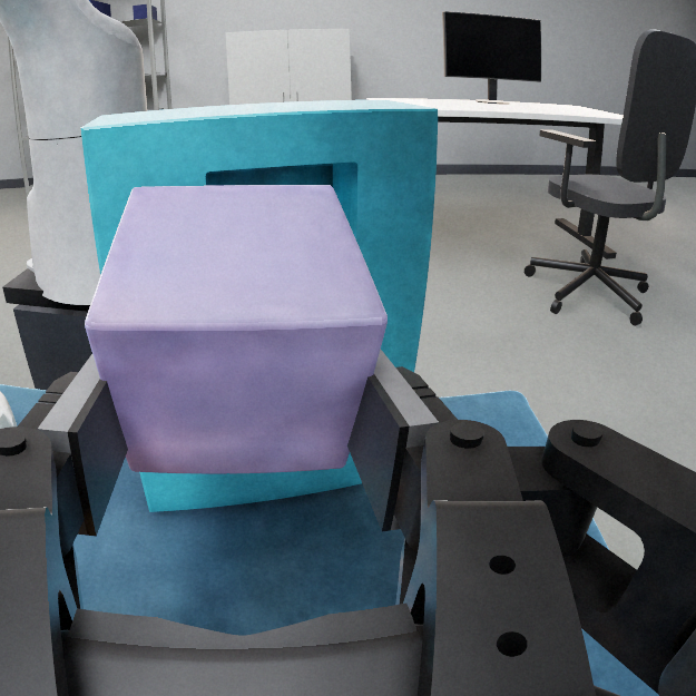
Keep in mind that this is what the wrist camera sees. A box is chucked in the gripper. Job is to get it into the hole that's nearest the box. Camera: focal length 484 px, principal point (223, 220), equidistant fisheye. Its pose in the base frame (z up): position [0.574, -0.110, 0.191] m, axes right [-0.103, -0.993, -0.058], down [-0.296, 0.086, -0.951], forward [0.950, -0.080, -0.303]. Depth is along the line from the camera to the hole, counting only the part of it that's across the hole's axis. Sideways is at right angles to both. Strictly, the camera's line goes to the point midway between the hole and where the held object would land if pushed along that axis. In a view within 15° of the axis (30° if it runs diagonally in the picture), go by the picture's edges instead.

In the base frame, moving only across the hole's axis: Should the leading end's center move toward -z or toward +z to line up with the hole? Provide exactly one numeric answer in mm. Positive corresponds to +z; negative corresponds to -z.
-5

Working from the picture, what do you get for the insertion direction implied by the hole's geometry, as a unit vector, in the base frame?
[1.00, 0.00, 0.00]

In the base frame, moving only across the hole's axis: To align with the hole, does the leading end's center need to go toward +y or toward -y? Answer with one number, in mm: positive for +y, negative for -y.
-22

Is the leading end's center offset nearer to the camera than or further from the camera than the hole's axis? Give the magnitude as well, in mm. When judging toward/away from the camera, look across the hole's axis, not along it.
13 mm nearer

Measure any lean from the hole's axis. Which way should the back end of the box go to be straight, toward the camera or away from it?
Toward the camera, by 10°.

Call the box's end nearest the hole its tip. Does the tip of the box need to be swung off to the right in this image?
No.

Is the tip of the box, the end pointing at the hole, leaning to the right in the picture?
Yes

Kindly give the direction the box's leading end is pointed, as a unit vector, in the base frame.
[0.97, -0.12, 0.23]

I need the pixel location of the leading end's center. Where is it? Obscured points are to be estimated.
(233, 264)

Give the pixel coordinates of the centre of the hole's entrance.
(285, 239)

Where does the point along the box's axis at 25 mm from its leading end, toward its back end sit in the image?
(234, 328)

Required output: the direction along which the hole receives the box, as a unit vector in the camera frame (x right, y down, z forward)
[-0.10, -0.30, 0.95]

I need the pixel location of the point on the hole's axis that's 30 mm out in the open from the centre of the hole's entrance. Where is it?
(308, 274)

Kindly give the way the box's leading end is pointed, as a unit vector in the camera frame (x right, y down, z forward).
[0.00, -0.52, 0.86]

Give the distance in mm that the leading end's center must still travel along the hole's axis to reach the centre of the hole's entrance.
30 mm

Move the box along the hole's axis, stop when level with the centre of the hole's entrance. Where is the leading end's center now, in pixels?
(222, 230)
